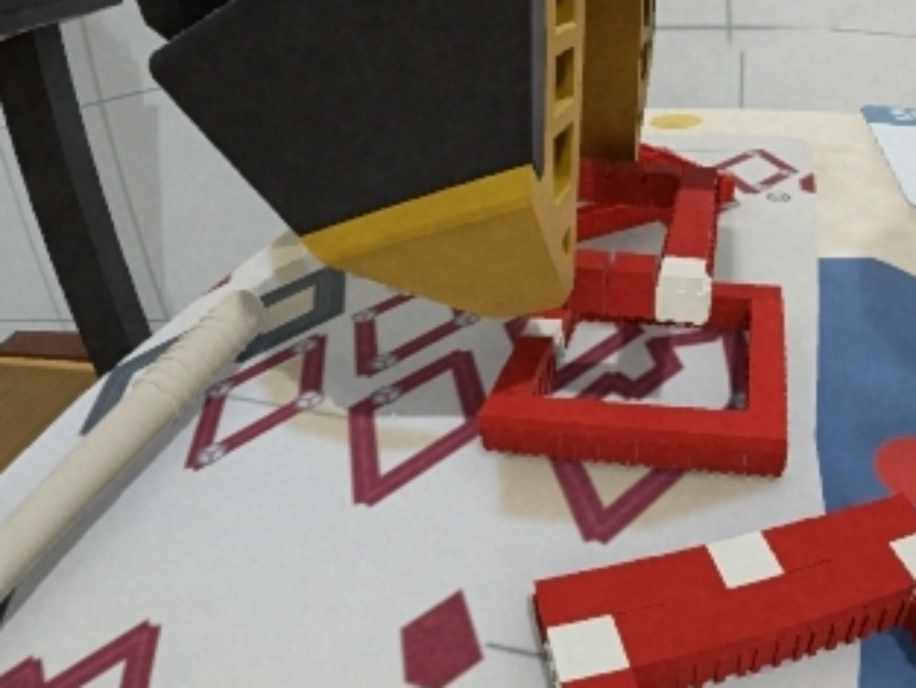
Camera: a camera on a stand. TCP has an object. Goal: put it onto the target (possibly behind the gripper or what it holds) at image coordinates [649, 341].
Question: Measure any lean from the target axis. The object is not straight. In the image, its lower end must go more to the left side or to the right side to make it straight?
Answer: right
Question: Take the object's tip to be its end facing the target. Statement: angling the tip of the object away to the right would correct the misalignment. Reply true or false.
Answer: true
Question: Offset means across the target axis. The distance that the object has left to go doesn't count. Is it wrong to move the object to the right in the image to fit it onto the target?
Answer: No
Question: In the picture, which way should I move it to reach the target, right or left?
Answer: right
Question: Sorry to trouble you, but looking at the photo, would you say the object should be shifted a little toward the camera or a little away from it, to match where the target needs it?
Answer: toward
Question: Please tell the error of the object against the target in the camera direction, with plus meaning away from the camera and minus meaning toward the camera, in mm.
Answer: +11.6 mm
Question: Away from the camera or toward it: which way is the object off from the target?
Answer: away
